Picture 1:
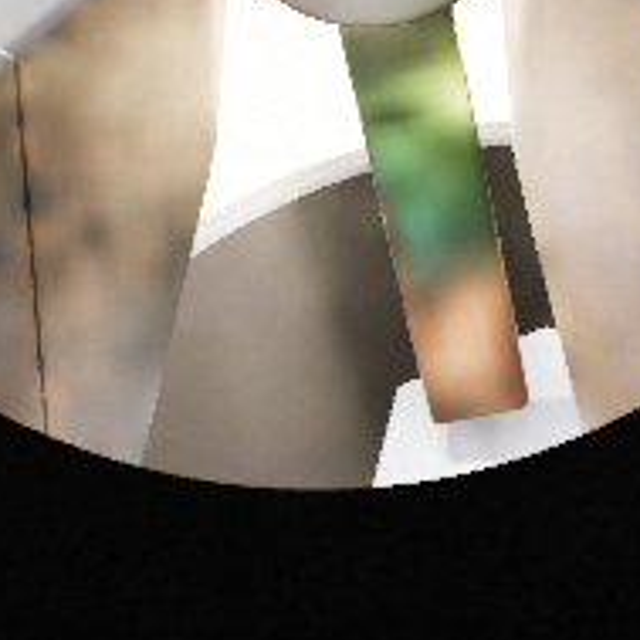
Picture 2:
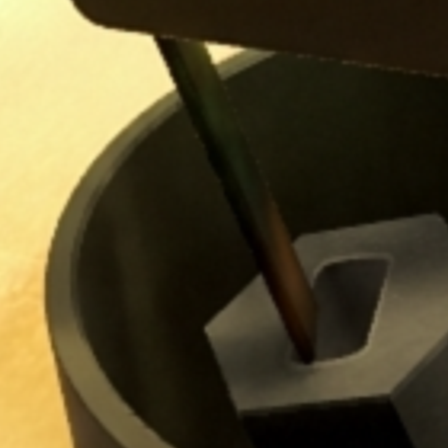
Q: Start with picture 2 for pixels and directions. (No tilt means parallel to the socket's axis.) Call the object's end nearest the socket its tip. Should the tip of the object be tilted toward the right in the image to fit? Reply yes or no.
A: yes

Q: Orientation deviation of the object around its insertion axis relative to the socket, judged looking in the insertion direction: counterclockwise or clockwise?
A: counterclockwise

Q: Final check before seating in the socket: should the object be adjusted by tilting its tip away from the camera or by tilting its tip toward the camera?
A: It should be adjusted by tilting its tip 2° toward the camera.

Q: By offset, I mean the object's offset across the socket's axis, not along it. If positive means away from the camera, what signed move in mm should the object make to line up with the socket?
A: +2.9 mm

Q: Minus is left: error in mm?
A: -3.4 mm

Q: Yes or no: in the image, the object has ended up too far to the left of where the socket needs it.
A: Yes
